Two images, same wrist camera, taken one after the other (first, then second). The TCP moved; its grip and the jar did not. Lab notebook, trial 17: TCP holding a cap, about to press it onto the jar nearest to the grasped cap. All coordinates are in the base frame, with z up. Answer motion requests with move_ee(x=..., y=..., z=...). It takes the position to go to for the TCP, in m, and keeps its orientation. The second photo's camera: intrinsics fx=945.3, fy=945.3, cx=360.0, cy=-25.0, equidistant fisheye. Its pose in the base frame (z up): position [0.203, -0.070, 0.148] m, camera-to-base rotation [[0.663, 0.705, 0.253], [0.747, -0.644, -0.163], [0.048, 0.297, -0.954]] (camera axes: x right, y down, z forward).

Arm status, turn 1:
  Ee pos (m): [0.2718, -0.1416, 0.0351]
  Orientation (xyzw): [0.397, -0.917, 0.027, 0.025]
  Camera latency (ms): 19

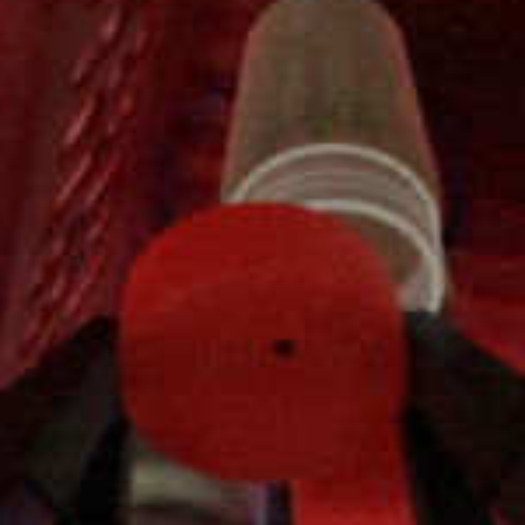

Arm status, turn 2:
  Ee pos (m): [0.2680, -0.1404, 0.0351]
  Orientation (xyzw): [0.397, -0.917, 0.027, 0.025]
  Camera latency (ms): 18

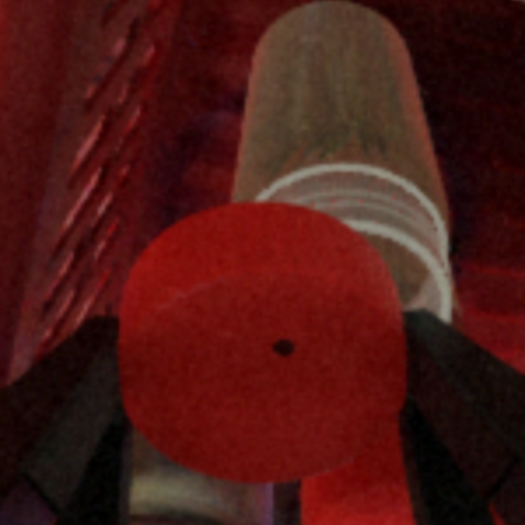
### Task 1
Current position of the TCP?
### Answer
[0.2680, -0.1404, 0.0351]
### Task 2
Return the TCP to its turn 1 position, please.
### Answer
move_ee(x=0.2718, y=-0.1416, z=0.0351)
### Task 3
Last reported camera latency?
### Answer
18 ms
